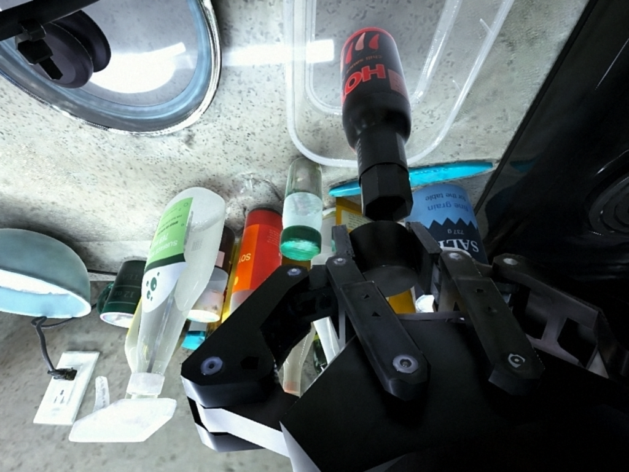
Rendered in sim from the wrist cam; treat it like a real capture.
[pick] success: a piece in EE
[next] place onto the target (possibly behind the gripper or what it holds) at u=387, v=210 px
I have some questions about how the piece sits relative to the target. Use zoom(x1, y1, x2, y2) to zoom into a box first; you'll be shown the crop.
zoom(270, 140, 450, 320)
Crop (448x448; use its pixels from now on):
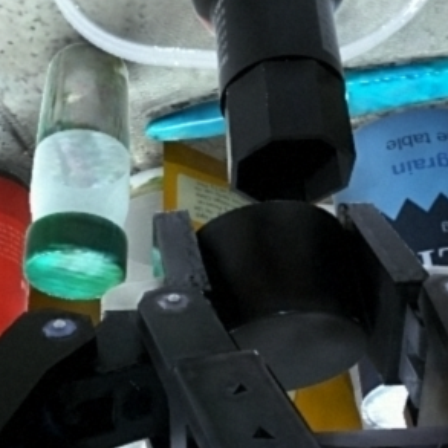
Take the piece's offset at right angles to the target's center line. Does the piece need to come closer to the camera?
No.
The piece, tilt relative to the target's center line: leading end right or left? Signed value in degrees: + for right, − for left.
-5
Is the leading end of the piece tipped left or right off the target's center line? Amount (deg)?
Left, 5 degrees
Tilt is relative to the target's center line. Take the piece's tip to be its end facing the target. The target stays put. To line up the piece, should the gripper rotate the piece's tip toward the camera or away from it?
Rotate the tip 4° toward the camera.
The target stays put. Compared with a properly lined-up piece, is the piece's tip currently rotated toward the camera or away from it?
The tip is rotated 4° away from the camera.
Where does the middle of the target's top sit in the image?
[291, 174]
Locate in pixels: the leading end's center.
[262, 251]
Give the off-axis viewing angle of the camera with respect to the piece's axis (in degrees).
55 degrees
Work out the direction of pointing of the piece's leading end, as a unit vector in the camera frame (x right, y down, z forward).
[-0.04, -0.79, 0.61]
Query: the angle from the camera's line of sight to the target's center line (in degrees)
54 degrees
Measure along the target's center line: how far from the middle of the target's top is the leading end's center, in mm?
20.9 mm
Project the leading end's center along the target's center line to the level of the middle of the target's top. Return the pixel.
[255, 172]
